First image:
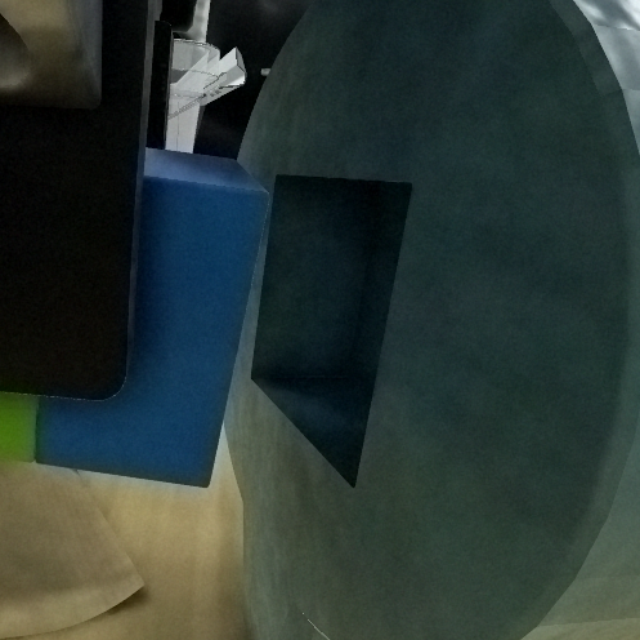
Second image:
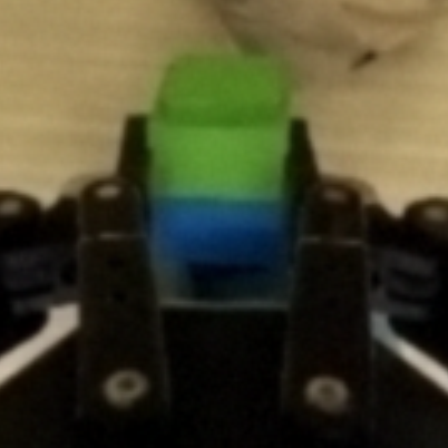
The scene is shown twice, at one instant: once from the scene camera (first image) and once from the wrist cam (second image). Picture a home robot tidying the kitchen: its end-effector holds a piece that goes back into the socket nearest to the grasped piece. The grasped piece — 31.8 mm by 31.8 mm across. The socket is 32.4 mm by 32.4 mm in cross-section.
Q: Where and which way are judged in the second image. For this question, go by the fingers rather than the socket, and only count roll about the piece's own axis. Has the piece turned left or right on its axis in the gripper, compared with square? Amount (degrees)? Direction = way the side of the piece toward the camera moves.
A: 6° left

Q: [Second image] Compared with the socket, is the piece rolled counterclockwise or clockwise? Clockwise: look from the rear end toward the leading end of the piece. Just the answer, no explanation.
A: clockwise

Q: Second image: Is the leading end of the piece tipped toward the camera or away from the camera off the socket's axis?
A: away

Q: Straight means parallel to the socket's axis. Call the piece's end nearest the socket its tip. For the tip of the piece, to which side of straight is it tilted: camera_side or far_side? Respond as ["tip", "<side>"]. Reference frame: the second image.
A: ["tip", "far_side"]

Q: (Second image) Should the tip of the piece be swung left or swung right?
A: It should be swung right.

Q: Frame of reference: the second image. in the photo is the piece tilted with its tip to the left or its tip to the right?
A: left

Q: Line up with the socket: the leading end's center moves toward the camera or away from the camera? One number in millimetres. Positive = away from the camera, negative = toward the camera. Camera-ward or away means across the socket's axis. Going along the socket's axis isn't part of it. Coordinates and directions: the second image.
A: 0

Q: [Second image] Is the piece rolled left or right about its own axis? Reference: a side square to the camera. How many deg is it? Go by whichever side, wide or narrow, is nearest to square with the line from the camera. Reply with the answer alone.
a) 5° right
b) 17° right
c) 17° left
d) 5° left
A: d
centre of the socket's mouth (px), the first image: (309, 307)
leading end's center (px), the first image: (224, 303)
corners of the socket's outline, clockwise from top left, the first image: (275, 174), (413, 182), (354, 489), (250, 378)
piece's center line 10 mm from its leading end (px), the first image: (144, 292)
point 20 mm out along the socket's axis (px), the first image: (156, 303)
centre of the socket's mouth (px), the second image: (235, 259)
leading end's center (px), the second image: (224, 225)
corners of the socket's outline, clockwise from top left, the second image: (179, 237), (288, 215), (301, 285), (174, 309)
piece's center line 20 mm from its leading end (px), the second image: (223, 160)
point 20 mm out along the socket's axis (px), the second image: (219, 197)
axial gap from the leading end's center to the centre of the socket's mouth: 12 mm
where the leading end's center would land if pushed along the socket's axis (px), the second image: (233, 260)
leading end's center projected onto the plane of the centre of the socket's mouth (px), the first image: (311, 305)
